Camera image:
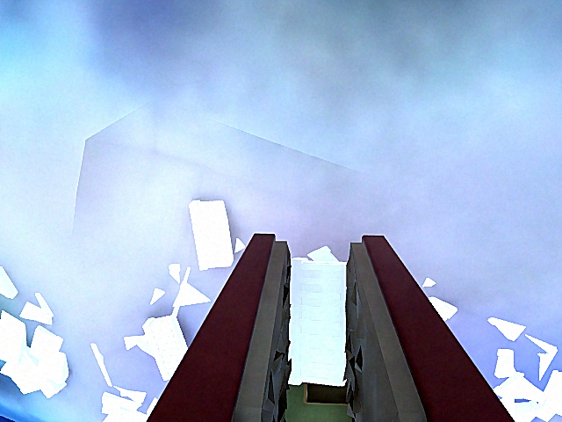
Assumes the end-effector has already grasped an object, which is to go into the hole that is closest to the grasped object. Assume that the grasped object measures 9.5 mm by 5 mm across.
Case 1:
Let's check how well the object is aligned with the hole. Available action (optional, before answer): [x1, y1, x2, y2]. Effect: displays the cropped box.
[180, 152, 450, 422]
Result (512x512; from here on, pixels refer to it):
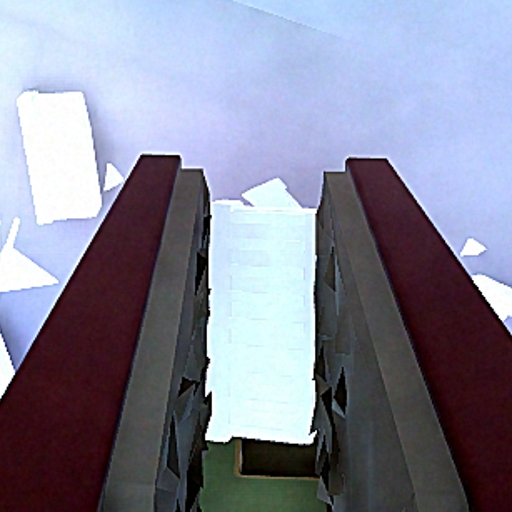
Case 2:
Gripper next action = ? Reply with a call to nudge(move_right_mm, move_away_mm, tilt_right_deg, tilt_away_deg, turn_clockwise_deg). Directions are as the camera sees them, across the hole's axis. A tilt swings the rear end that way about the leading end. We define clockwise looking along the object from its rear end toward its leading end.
nudge(2.9, 8.5, -1, -19, -11)
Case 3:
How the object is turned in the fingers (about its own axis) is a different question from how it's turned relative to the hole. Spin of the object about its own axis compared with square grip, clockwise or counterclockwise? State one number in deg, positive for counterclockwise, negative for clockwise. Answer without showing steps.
-12
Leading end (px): (261, 437)
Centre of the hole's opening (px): (292, 456)
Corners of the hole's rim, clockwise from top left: (240, 434), (342, 437), (347, 479), (238, 475)
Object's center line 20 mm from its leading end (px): (264, 208)
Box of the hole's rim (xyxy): [238, 434, 347, 479]
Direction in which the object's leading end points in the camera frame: [-0.02, 1.00, -0.05]
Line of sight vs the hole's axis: 51°
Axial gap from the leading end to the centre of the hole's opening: 8.6 mm
